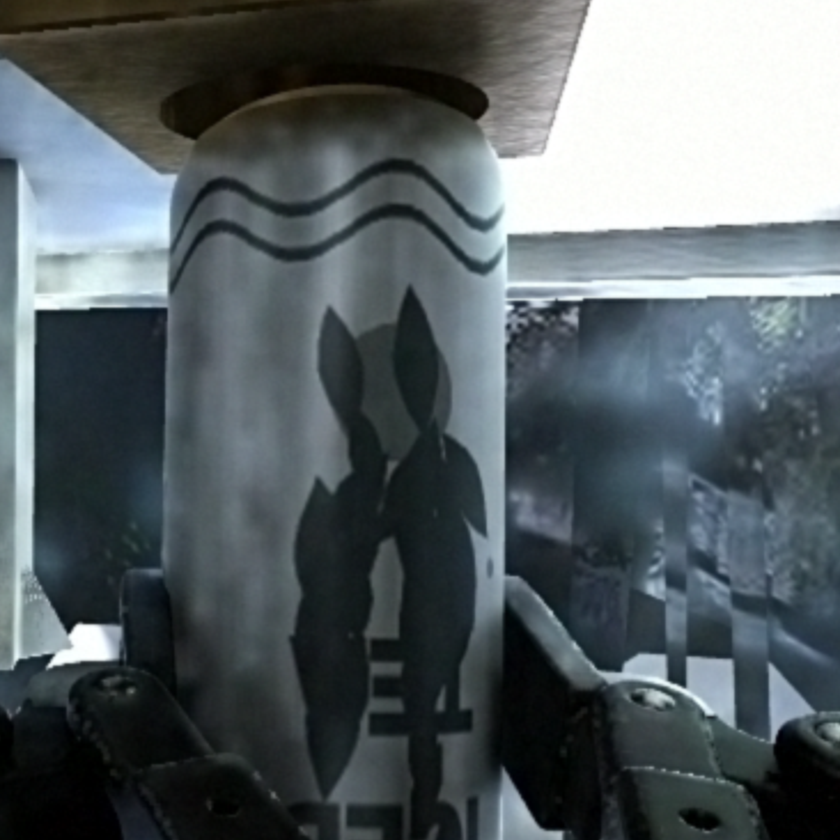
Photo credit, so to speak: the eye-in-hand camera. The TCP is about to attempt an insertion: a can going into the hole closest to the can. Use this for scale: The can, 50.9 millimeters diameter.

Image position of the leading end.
(334, 136)
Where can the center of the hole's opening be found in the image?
(318, 114)
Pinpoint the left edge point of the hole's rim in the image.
(158, 119)
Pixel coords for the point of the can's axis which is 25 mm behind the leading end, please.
(331, 294)
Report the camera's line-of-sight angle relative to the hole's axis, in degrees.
75°
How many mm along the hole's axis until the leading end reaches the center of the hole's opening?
4.3 mm
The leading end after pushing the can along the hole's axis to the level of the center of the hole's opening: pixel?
(335, 108)
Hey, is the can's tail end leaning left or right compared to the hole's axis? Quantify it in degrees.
Right, 1°
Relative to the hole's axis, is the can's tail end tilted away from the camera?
No
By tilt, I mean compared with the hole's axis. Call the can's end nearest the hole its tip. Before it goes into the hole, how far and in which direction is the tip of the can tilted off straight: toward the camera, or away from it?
8° away from the camera
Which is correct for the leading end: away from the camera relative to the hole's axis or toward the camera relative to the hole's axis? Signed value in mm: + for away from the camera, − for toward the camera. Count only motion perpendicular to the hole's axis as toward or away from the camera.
-3.6
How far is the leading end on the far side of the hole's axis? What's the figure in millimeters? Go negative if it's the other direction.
-3.6
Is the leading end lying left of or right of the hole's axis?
Right
